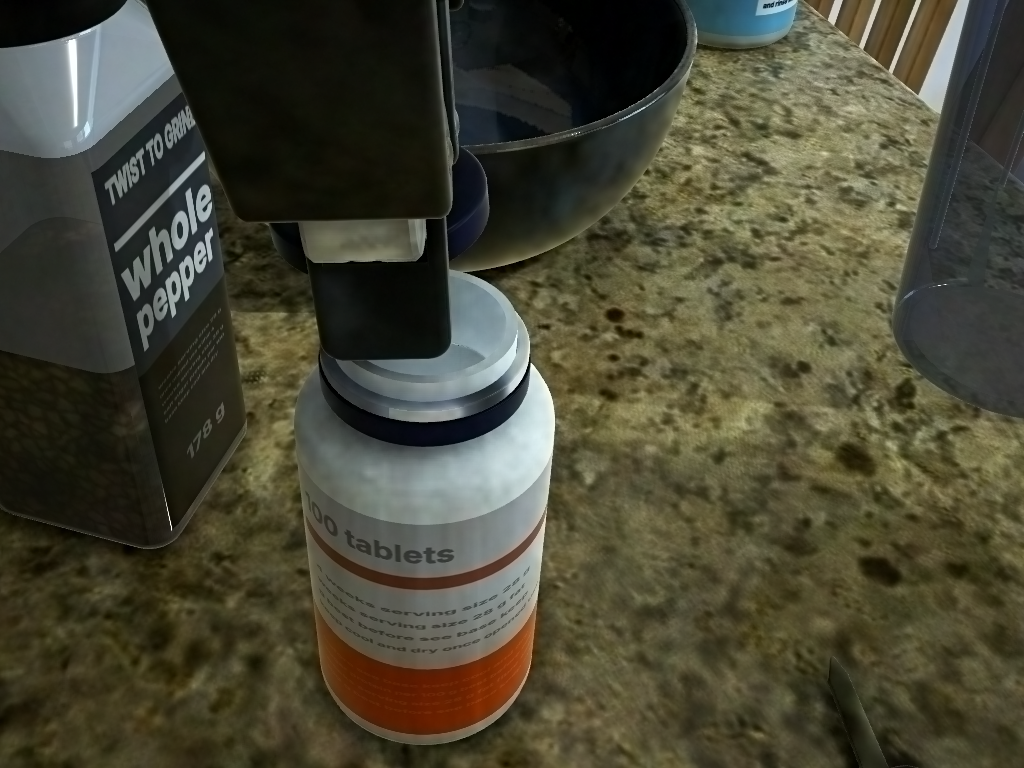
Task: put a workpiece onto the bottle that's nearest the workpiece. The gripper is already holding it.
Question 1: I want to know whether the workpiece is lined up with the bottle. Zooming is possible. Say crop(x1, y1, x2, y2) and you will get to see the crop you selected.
crop(160, 10, 600, 450)
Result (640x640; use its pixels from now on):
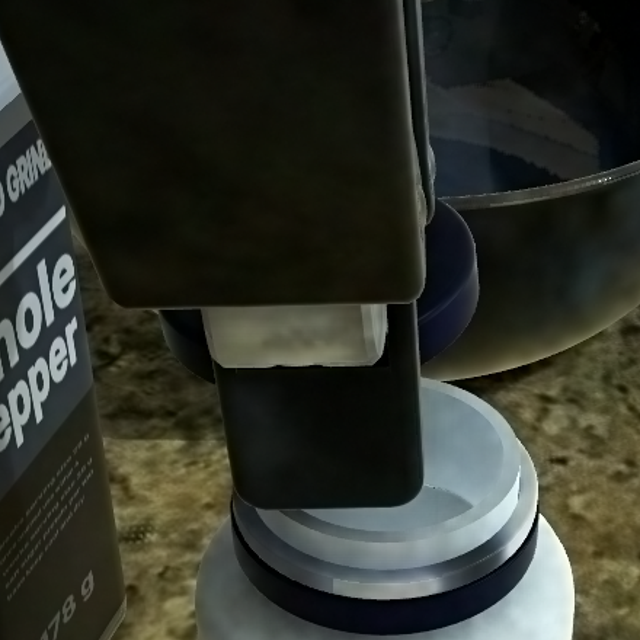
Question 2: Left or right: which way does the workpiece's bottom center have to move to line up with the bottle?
Right
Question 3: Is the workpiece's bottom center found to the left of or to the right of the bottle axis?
Left
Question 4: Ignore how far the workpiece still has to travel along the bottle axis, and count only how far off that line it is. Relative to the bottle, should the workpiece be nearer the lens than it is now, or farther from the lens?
Nearer
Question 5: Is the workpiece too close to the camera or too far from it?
Too far
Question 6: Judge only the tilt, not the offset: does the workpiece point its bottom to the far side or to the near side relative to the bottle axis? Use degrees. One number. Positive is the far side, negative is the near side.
1
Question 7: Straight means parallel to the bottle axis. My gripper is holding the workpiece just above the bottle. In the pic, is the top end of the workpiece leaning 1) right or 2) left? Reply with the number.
2
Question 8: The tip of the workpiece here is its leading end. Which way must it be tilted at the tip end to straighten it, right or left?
left
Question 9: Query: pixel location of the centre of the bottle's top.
x=385, y=453
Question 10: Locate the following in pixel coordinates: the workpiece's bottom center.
x=321, y=302
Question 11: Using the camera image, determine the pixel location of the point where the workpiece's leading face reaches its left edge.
x=163, y=318
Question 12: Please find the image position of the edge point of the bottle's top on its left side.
x=247, y=455
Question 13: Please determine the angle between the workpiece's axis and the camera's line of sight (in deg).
56
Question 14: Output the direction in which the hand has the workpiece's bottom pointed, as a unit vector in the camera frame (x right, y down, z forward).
[0.07, 0.73, 0.68]
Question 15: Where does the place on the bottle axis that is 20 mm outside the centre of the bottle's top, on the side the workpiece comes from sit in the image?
x=385, y=315
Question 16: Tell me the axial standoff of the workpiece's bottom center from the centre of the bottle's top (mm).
13.8
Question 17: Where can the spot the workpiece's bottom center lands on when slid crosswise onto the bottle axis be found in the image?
x=385, y=360
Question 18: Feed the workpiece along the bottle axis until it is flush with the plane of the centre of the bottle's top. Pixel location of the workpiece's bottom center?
x=324, y=393
